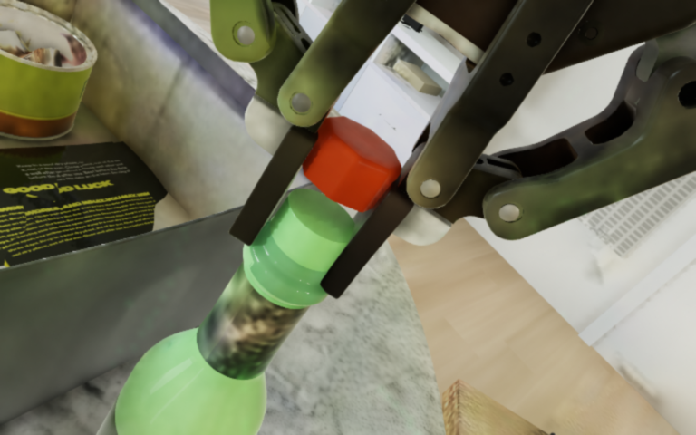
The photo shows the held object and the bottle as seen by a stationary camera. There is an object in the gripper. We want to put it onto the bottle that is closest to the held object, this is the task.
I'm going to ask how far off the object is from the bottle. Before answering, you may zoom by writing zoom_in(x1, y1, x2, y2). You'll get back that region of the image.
zoom_in(220, 90, 390, 260)
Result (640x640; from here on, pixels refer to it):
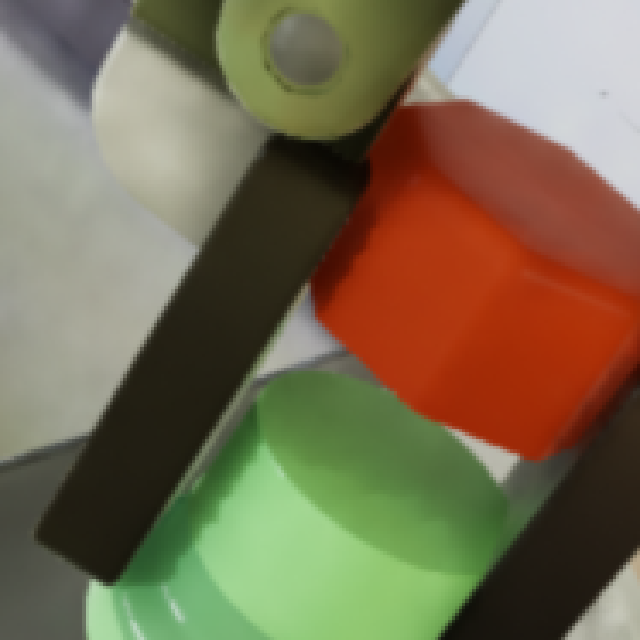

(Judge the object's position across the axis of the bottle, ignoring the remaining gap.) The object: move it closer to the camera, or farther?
Closer

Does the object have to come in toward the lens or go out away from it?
in

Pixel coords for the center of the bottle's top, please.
x=390, y=468

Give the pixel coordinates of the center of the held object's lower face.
x=448, y=343

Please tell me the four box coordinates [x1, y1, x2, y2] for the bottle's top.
[257, 368, 517, 576]

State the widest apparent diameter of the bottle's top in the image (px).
301

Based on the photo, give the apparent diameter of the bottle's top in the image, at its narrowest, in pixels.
145

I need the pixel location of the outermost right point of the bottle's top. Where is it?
x=516, y=553

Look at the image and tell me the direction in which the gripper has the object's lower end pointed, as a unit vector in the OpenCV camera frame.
[-0.52, 0.72, 0.46]

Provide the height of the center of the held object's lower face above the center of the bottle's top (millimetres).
10

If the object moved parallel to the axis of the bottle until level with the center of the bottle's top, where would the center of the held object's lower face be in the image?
x=378, y=445

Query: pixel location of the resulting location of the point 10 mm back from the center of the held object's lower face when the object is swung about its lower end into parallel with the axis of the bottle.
x=522, y=234
